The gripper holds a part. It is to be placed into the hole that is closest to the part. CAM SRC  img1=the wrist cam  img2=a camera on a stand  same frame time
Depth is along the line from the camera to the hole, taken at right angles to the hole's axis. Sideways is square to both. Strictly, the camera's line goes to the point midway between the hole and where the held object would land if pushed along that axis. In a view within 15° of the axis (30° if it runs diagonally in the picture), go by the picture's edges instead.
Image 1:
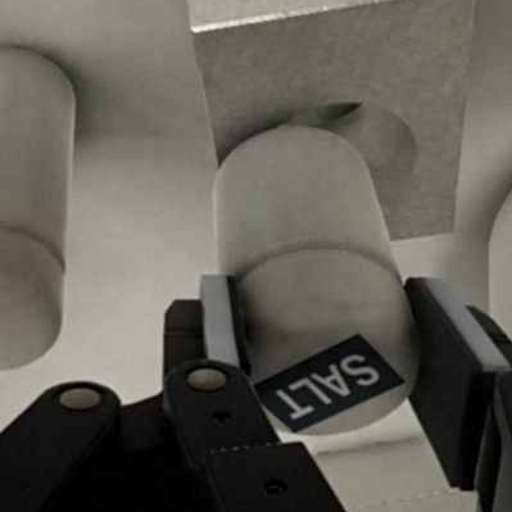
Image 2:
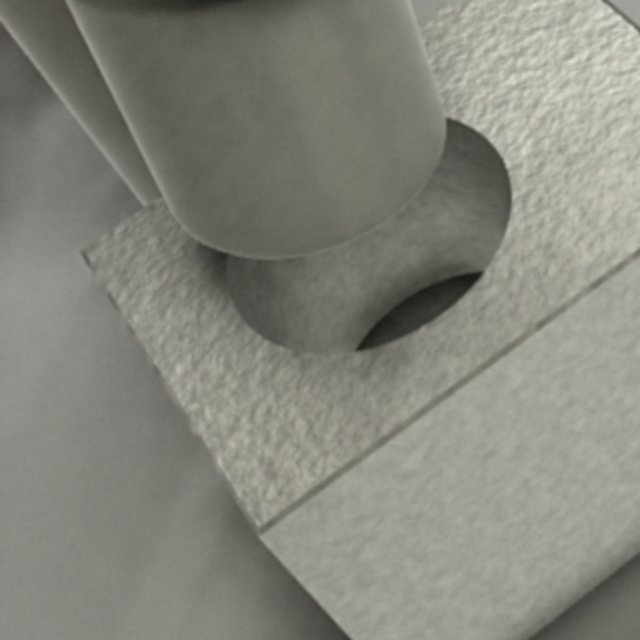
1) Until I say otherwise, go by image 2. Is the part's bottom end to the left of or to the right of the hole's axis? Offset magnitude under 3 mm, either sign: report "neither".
neither
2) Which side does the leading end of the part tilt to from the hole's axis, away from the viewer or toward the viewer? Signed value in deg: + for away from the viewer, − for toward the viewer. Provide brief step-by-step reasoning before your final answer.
Leading end at (311, 163)
20 mm back along its center line: (263, 45)
If it were straight, that would be at (244, 59)
The difference has a component of 3.6 px away from the viewer
At about 5.19 px/mm, that's 3.6 / 5.19 = 0.7 mm
Its back end leans asin(0.7 / 20) = 2° that way, so its leading end points toward the viewer
Answer: -2
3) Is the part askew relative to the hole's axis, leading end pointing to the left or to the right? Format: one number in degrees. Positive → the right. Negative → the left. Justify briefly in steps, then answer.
Leading end at (311, 163)
20 mm back along its center line: (263, 45)
If it were straight, that would be at (244, 59)
The difference has a component of 23.2 px to the right
At about 8.35 px/mm, that's 23.2 / 8.35 = 2.8 mm
Its back end leans asin(2.8 / 20) = 8° that way, so its leading end points to the left
Answer: -8
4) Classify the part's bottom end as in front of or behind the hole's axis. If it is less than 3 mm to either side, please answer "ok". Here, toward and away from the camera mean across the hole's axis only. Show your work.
Image 2: leading end at (311, 163), hole at (367, 227)
Image 1: leading end at (290, 186), hole at (335, 165)
Let g be the gap along the axis, d the offset away from image 2's camera, and s the offset to the right in image 2
s ≈ -1.8 mm
In image 2 it looks 10.8 mm out along the axis: 0.71 g + 0.71 d = 10.8
In image 1 it looks -11.3 mm across the axis (right is positive): -0.97 d + 0.23 s = -11.3
Solving: g = 4.0 mm, d = 11.2 mm
Answer: behind
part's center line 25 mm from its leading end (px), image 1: (302, 256)
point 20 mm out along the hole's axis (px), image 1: (350, 226)
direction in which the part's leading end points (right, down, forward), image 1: [0.01, -0.61, 0.79]
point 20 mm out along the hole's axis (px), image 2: (304, 125)
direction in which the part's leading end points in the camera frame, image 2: [0.14, 0.70, 0.70]
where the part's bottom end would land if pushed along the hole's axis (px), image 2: (323, 183)
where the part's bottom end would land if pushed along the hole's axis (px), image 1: (287, 174)
